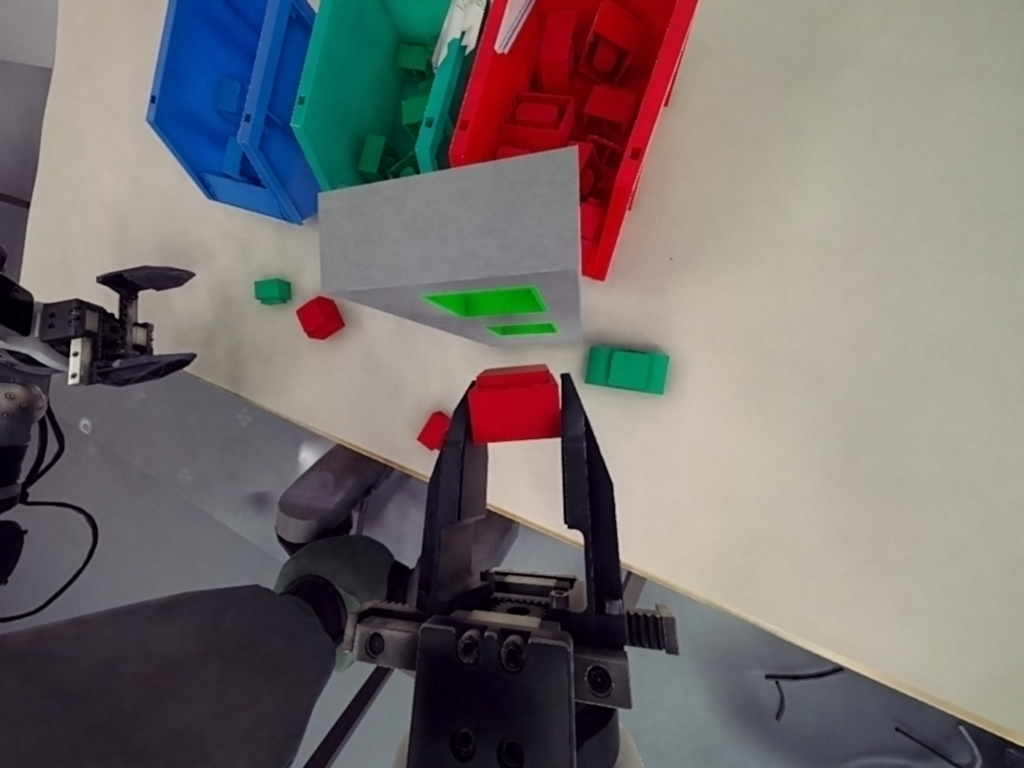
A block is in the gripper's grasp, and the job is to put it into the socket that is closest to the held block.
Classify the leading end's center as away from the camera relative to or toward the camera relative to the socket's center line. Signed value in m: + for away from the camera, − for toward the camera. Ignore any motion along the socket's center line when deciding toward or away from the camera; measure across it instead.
-0.003
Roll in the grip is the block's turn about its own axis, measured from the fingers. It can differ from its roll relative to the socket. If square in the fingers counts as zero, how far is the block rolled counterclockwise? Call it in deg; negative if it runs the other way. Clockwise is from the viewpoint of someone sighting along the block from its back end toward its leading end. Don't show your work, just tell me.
-10
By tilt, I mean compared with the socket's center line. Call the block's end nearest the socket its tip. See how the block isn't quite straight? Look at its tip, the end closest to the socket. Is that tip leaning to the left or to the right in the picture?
Left
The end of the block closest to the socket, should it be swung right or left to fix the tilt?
It should be swung right.
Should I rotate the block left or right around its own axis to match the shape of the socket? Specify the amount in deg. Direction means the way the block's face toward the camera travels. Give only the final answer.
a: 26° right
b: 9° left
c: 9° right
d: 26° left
b
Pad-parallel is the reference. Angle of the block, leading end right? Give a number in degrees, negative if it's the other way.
0
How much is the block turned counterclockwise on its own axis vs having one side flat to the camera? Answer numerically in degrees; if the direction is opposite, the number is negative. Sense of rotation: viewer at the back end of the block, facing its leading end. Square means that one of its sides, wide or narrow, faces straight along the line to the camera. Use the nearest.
3
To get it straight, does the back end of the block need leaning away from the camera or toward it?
Toward the camera
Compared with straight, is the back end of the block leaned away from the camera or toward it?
Away from the camera
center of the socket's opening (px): x=491, y=305
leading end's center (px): x=513, y=369
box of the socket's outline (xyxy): [426, 288, 543, 316]
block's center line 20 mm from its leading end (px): x=518, y=419
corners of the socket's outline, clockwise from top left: x=426, y=297, x=529, y=288, x=543, y=311, x=465, y=316
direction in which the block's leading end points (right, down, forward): [-0.10, -0.98, -0.16]
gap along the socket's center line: 0.025 m
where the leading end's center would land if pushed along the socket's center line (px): x=512, y=303
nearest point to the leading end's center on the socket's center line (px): x=492, y=370
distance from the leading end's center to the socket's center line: 0.009 m
